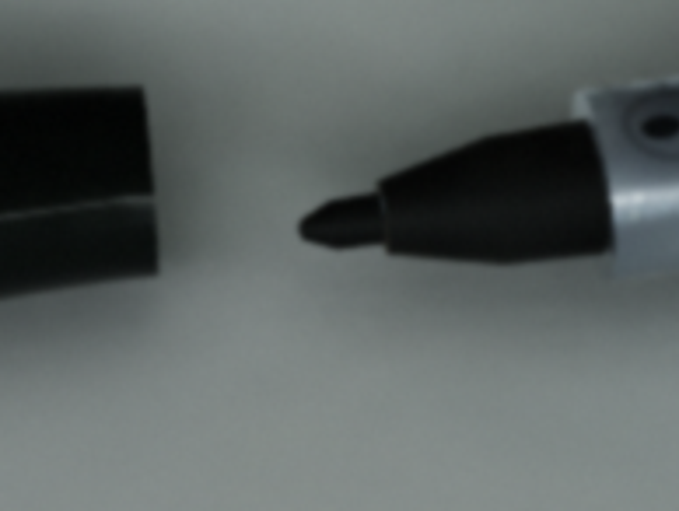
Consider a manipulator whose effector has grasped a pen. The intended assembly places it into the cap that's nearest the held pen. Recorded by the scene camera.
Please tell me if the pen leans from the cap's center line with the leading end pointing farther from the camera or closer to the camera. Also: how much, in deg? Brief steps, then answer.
Leading end at [297, 230]
30 mm back along its center line: [668, 175]
If it were straight, that would be at [675, 201]
The difference has a component of 2.7 px farther from the camera
At about 1.72 px/mm, that's 2.7 / 1.72 = 1.6 mm
Its rear end leans asin(1.6 / 30) = 3° that way, so its leading end points closer to the camera
Answer: 3° closer
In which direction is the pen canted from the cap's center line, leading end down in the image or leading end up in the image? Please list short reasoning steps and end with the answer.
Leading end at [297, 230]
30 mm back along its center line: [668, 175]
If it were straight, that would be at [675, 201]
The difference has a component of 26.7 px up in the image
At about 12.61 px/mm, that's 26.7 / 12.61 = 2.1 mm
Its rear end leans asin(2.1 / 30) = 4° that way, so its leading end points down in the image
Answer: down
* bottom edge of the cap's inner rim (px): [156, 266]
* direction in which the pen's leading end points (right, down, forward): [-0.99, 0.14, -0.06]
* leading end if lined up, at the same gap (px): [289, 170]
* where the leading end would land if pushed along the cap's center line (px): [156, 241]
